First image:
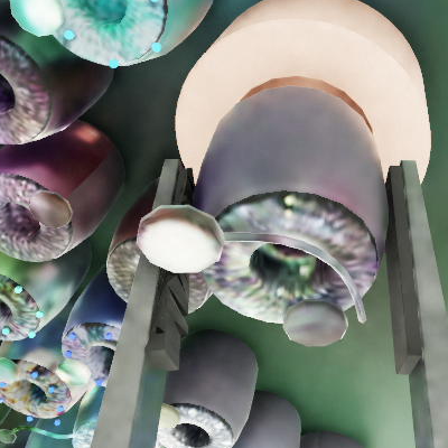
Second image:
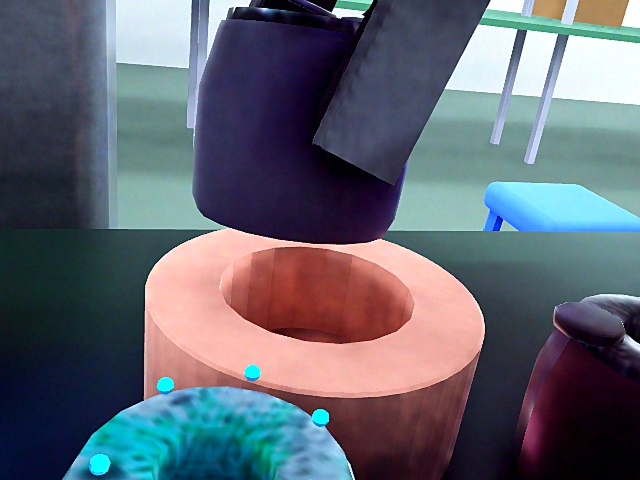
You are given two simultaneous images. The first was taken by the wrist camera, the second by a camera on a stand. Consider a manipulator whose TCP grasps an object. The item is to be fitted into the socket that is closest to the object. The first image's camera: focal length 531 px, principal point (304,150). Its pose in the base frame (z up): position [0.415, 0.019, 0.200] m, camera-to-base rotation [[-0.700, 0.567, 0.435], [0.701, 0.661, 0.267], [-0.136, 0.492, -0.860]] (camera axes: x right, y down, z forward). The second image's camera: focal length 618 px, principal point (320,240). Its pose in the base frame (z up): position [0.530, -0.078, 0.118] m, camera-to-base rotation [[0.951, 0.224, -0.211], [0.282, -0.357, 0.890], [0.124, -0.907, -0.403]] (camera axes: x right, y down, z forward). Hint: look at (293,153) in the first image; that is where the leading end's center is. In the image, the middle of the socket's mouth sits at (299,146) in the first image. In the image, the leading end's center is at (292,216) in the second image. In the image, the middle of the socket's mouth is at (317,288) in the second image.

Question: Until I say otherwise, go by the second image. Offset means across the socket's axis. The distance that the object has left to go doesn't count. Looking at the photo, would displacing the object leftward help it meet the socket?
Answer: No
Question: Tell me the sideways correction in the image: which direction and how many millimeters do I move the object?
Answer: Right, 8.8 mm
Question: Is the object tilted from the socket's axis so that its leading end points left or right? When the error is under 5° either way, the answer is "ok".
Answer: ok
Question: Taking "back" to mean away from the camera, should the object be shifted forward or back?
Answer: back
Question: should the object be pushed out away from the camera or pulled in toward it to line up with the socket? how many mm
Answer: pushed out away from the camera, 3.6 mm
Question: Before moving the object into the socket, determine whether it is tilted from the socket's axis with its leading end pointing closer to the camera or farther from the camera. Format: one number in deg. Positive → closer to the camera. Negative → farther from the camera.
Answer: +9
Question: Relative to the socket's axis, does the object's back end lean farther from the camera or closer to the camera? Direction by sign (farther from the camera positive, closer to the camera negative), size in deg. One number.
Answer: +9
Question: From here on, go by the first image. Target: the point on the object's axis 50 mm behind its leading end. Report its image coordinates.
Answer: (287,279)
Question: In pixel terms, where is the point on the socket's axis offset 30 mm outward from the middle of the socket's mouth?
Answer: (284,194)
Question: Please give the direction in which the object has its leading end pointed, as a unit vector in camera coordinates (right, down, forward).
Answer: [0.01, -0.57, 0.82]
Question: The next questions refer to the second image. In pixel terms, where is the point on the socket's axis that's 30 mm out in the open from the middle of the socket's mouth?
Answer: (332,184)
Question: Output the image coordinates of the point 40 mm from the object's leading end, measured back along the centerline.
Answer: (315,52)
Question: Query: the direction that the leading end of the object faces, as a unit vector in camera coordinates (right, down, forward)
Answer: [-0.14, 0.96, 0.26]
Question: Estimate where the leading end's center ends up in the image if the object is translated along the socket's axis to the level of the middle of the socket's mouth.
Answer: (284,290)
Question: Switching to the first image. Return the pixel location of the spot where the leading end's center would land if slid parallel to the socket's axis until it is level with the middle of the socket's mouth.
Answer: (303,122)
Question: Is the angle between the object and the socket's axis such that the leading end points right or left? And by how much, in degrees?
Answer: Left, 8°
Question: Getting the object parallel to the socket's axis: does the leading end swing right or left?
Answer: Right
